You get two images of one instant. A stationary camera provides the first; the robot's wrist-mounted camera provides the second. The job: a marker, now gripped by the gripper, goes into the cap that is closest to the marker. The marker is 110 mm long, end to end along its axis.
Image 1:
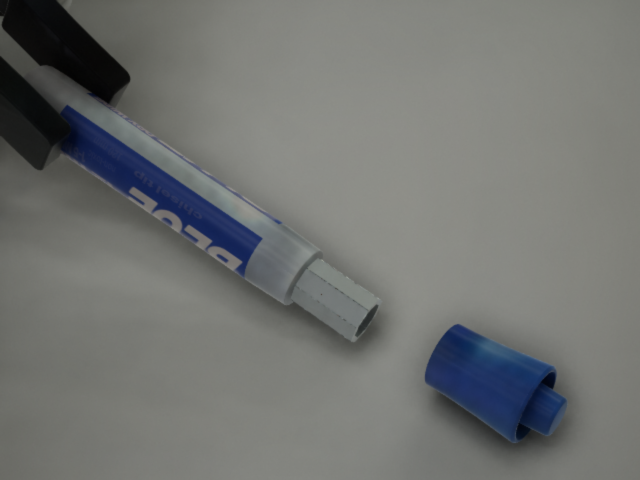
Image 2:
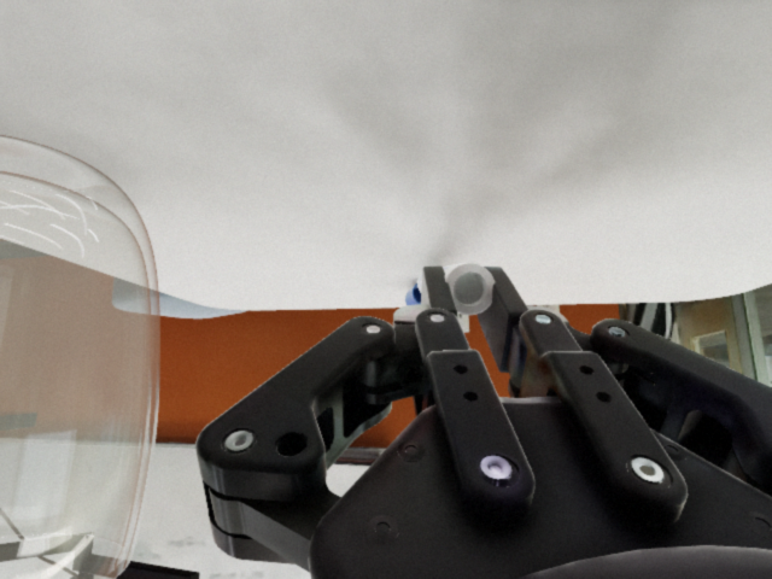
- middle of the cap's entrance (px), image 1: (444, 354)
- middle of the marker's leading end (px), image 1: (366, 321)
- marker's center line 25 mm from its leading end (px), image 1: (284, 264)
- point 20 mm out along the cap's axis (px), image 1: (373, 315)
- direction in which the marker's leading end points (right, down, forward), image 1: [0.80, 0.54, -0.26]
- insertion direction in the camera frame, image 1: [0.78, 0.41, -0.47]
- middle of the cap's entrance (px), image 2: (424, 292)
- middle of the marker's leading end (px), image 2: (427, 283)
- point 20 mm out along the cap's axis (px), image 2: (430, 285)
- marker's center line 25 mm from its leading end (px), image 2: (434, 284)
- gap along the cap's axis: 21 mm
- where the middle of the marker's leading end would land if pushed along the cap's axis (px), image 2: (422, 290)
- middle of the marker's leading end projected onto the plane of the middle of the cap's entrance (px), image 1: (440, 362)
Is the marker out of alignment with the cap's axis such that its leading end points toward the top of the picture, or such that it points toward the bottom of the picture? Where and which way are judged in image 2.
up
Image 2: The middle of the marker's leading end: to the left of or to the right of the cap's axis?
left
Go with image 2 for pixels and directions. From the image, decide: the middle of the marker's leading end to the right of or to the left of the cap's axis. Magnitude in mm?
2 mm left
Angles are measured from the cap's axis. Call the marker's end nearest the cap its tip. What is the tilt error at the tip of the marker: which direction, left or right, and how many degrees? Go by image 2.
Right, 2°
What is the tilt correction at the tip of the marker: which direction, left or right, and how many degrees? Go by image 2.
Left, 2°
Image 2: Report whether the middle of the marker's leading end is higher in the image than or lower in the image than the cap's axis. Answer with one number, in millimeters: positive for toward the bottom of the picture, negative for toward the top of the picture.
-1
